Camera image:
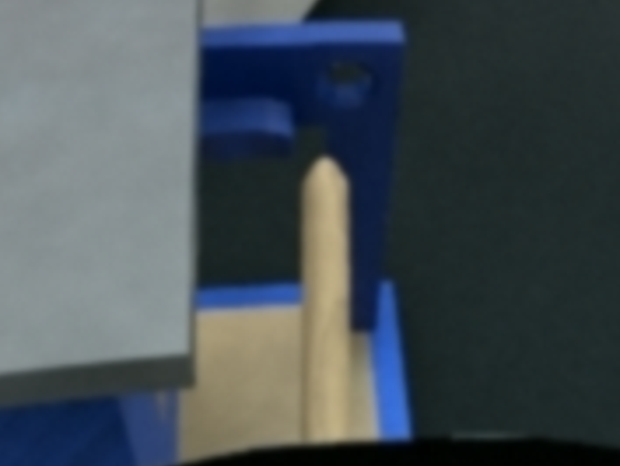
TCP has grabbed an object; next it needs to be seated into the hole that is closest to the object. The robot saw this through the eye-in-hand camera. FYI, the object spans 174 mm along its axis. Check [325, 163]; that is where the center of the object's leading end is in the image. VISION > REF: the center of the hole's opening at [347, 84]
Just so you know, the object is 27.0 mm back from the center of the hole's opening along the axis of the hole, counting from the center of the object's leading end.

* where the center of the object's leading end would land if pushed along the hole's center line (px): [317, 78]
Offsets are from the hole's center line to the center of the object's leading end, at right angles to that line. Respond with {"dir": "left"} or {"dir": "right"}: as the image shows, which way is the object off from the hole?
{"dir": "left"}
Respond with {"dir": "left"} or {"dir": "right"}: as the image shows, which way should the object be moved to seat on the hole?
{"dir": "right"}
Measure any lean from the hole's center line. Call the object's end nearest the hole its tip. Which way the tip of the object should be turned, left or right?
It should be turned to the left.
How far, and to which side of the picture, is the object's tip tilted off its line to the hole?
4° to the right
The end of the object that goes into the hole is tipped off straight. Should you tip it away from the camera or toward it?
away
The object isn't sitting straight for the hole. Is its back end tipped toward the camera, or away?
Away
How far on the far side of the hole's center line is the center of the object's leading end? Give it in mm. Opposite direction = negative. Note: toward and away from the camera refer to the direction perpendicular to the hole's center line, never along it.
-2.5
